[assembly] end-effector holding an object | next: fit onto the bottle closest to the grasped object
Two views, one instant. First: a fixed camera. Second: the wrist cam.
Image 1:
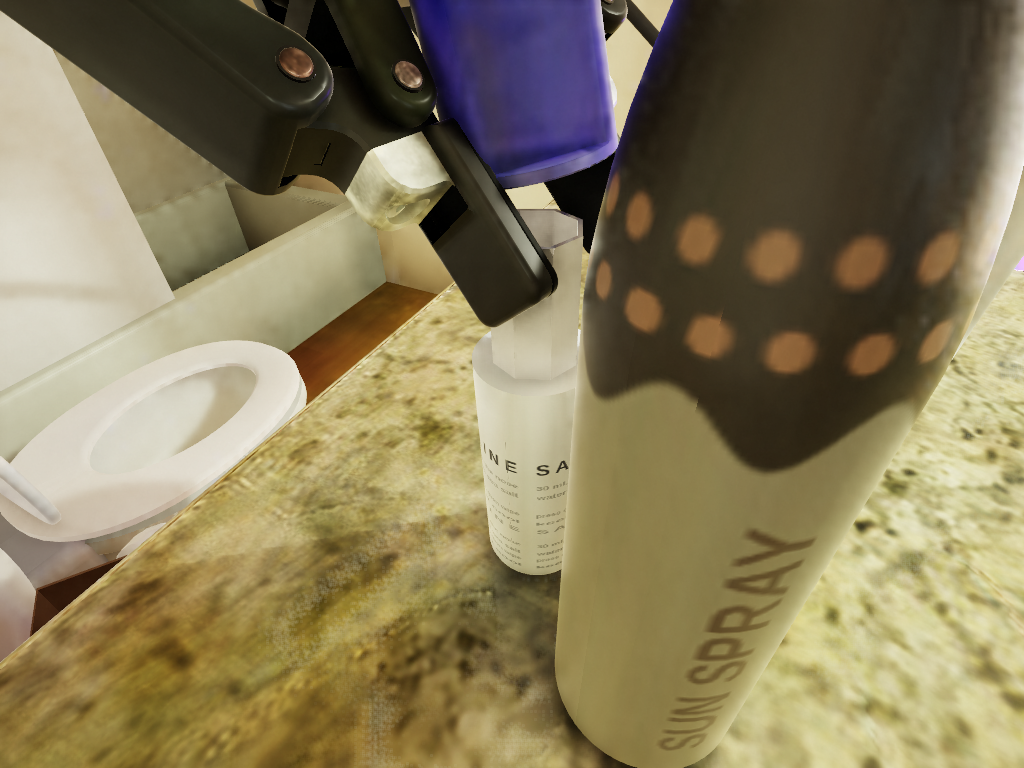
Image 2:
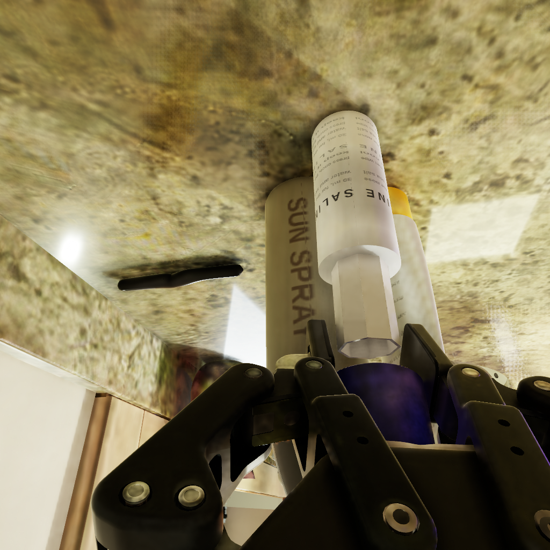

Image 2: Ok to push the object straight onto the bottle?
Not yet. Tilt the object's back end 12° to the far side, pivoting on its leading end. Then slide it straight on.
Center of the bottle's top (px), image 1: (534, 227)
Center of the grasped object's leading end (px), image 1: (535, 163)
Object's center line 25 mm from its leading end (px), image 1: (509, 25)
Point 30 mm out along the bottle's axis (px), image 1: (533, 80)
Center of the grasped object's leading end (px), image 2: (372, 386)
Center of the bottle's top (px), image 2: (368, 348)
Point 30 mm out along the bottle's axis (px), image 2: (378, 432)
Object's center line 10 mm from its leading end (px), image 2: (375, 413)
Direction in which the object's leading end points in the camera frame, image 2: [0.06, -0.73, 0.68]
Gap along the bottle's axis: 14 mm
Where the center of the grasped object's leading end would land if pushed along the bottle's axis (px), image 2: (368, 349)
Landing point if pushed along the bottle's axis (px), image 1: (535, 228)
